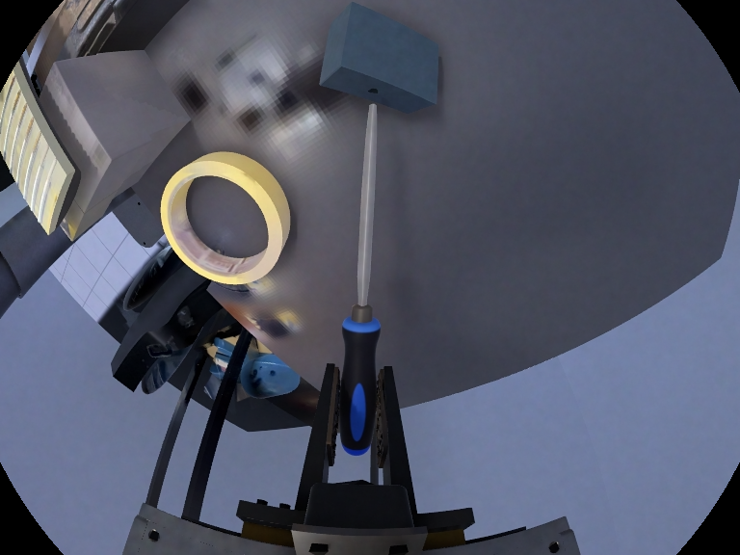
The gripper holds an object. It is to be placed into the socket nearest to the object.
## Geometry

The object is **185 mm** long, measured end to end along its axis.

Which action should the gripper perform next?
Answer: Tilt the object's back end 2 degrees to the left, pivoting on its leading end. Shift the object 2 mm away from the viewer. Then slide it straight in.

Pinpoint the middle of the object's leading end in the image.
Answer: (372, 105)

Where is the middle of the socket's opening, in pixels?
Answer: (374, 91)

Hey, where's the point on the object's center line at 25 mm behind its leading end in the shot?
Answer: (369, 155)

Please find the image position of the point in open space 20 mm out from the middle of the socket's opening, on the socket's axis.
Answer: (370, 128)

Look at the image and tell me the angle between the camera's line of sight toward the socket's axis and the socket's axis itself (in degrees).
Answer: 63

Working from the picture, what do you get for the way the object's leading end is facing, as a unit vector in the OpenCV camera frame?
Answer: [0.05, -0.98, -0.19]

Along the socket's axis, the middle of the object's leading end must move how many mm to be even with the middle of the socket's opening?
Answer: 9 mm

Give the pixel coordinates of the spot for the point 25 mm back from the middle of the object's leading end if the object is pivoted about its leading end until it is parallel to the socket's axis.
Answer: (367, 155)

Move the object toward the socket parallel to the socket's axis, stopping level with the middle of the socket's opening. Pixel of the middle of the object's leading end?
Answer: (374, 89)
